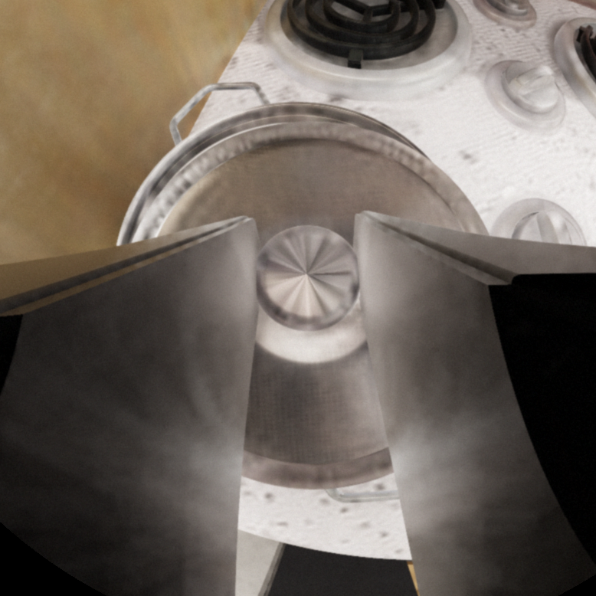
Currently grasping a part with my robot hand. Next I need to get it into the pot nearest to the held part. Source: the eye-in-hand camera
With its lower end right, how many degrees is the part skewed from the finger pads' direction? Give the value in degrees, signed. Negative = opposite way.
-1
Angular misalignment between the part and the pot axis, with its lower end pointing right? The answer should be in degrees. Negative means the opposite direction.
-4
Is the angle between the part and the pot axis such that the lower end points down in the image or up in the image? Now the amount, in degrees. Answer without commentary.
0°
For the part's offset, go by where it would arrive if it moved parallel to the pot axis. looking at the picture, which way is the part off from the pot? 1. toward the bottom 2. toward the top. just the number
1
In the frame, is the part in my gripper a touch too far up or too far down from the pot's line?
down
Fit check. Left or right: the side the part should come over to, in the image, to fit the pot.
Left
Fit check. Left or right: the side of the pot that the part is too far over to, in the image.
Right
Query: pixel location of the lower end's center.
(309, 290)
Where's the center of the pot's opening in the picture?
(278, 253)
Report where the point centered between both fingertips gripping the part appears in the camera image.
(302, 232)
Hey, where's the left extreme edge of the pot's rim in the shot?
(120, 243)
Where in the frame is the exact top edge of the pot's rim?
(290, 105)
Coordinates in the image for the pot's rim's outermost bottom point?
(273, 444)
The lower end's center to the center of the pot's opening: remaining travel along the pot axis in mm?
6 mm
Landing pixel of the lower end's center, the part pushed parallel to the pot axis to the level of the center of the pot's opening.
(312, 294)
